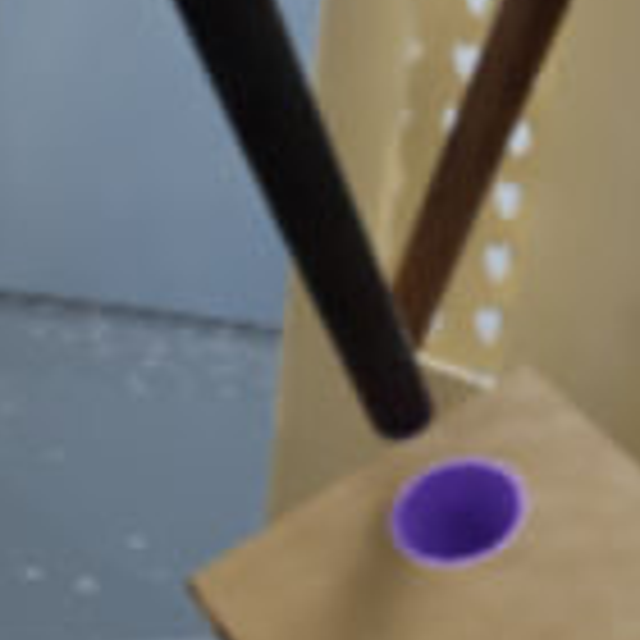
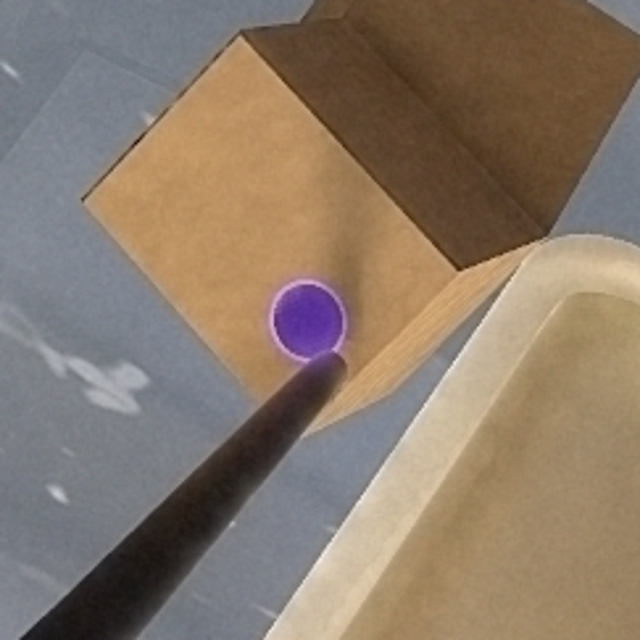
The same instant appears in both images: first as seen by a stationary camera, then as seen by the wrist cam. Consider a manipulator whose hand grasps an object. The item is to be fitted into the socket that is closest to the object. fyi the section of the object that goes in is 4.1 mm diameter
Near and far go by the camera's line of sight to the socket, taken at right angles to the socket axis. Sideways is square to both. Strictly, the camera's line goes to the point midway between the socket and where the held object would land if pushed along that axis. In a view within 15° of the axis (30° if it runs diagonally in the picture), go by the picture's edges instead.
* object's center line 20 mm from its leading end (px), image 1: (274, 116)
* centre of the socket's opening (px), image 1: (458, 510)
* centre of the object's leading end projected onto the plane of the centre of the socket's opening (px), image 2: (340, 363)
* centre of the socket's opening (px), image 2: (308, 321)

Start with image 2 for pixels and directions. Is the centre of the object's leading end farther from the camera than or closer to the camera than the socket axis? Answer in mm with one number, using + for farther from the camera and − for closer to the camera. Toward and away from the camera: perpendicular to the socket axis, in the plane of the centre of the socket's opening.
-1.3
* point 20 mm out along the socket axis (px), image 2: (228, 351)

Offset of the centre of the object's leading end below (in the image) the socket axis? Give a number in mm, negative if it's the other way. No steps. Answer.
4.6

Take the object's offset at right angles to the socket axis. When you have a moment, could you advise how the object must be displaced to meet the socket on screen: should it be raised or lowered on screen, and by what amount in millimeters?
Raised, 4.6 mm
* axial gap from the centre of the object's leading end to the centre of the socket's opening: 2.7 mm

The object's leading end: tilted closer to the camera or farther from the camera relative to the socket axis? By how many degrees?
farther, 4°

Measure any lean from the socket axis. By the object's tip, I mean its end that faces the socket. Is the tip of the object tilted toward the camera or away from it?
away
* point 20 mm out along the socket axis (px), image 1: (366, 226)
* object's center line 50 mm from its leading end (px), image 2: (183, 528)
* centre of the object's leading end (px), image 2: (330, 367)

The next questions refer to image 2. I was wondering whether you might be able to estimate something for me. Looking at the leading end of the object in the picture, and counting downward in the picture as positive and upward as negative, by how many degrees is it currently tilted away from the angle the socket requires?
-7°

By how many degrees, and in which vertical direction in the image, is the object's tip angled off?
7° up
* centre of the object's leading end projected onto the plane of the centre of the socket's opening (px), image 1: (419, 458)
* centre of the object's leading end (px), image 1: (407, 425)

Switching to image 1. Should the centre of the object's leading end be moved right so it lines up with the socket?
yes

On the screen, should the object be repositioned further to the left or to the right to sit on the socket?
It should be repositioned further to the right.
